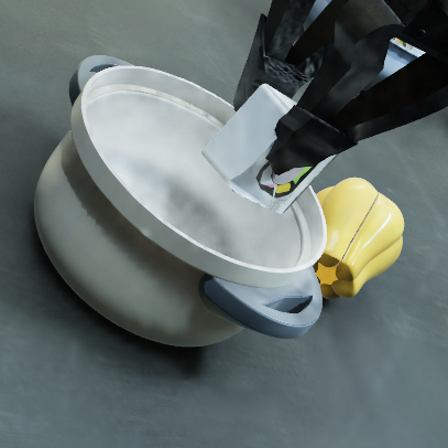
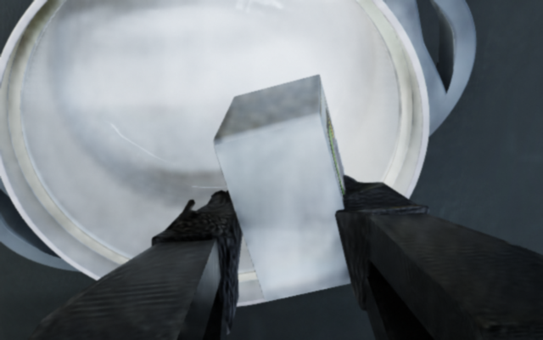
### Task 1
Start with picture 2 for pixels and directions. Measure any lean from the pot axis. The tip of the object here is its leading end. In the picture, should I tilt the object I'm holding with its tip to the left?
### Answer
Yes
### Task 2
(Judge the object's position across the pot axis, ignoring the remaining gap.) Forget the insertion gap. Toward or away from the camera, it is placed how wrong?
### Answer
Too much toward the camera
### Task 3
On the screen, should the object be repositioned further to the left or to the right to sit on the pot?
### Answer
It should be repositioned further to the left.
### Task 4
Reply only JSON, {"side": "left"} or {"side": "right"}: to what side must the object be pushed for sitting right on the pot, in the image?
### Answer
{"side": "left"}
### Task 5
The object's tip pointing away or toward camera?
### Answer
away
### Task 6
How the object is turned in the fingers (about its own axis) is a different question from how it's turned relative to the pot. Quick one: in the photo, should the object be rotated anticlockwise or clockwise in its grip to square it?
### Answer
It should be rotated clockwise in its grip.
